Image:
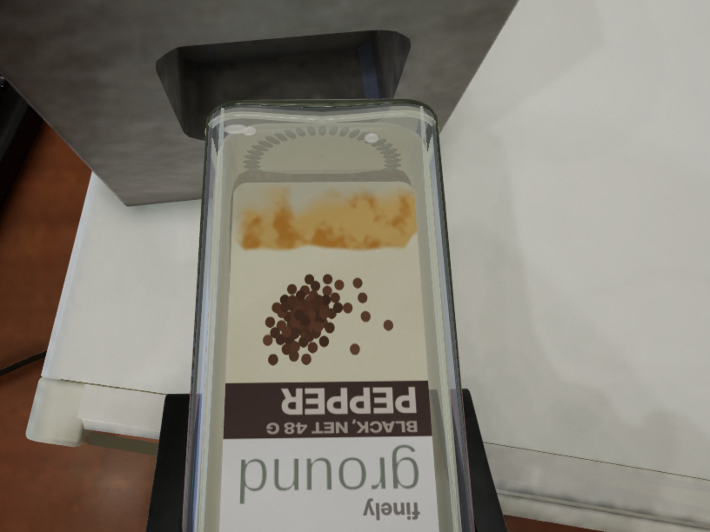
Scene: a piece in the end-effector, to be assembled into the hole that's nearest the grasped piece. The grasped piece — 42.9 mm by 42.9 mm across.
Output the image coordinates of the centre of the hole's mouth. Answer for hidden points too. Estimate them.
(286, 93)

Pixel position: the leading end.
(322, 149)

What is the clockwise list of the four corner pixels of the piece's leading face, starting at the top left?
(202, 93), (441, 91), (411, 192), (231, 194)

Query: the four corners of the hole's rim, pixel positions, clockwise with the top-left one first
(146, 49), (418, 26), (383, 125), (188, 143)

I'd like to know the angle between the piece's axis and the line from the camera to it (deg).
61

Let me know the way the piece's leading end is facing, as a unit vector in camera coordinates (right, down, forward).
[-0.02, -0.92, 0.39]

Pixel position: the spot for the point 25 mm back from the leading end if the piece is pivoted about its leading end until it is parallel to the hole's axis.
(337, 270)

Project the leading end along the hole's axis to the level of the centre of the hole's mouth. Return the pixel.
(314, 91)

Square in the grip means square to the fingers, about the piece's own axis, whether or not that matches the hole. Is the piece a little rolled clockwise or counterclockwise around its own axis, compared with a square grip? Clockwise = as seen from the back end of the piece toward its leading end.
counterclockwise

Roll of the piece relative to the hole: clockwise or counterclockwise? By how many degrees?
2° counterclockwise

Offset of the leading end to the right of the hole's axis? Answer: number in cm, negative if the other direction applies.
0.59

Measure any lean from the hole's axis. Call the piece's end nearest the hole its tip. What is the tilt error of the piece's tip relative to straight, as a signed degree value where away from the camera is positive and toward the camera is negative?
+10°

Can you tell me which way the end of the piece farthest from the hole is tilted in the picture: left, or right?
Left

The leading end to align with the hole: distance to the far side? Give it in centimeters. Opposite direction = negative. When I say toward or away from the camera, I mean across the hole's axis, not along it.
-0.07
